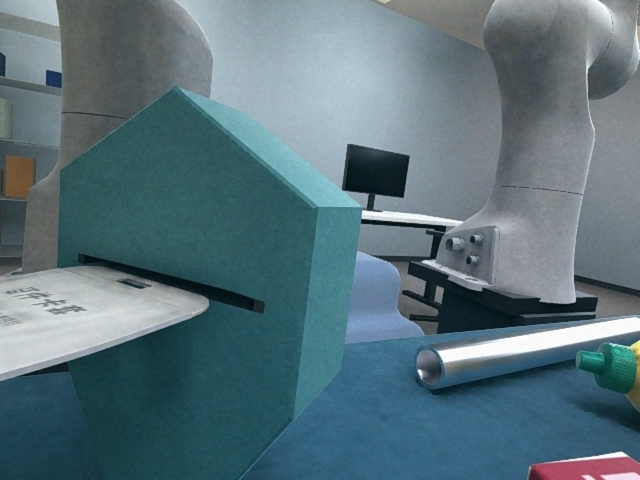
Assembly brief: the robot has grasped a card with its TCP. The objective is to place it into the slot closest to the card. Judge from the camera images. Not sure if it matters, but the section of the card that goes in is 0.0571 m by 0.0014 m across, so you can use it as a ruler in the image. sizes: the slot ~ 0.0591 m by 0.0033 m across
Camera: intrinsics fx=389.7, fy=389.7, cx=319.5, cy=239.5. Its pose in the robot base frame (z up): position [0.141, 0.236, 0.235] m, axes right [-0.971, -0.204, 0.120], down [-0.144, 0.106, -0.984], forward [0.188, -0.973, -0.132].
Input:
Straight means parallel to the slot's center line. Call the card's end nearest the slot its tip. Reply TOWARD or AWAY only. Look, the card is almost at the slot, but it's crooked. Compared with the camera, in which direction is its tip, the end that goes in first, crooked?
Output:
TOWARD
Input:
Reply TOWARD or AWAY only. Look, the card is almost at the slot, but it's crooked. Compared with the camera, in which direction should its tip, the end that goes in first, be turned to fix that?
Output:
AWAY
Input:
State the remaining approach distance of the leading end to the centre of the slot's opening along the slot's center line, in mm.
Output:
3.8 mm
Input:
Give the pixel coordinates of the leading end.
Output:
(148, 280)
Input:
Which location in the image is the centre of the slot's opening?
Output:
(159, 278)
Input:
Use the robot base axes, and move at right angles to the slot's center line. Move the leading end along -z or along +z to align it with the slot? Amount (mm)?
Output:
-z, 0.2 mm
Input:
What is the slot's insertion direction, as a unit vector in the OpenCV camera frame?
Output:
[0.41, -0.07, 0.91]
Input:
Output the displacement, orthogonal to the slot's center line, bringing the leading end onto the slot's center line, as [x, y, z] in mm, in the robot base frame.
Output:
[0.1, 0.0, -0.2]
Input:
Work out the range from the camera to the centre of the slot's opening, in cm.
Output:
11.1 cm
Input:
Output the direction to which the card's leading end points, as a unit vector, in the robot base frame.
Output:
[-0.37, -0.93, 0.08]
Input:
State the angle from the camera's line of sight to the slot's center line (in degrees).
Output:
47°
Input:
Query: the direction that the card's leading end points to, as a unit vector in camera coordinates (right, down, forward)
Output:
[0.56, -0.13, 0.82]
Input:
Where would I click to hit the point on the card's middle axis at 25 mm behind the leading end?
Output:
(34, 307)
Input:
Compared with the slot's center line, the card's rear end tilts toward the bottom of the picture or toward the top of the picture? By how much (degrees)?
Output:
Down, 1°
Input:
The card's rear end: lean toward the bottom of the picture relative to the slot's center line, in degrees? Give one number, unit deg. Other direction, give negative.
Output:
1
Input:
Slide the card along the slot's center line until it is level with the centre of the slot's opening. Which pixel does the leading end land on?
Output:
(160, 278)
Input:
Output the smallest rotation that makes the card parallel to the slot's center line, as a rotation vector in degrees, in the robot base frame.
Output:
[5, -1, 9]
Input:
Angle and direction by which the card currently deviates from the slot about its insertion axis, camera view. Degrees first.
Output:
4° counterclockwise
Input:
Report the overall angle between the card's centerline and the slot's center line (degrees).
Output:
11°
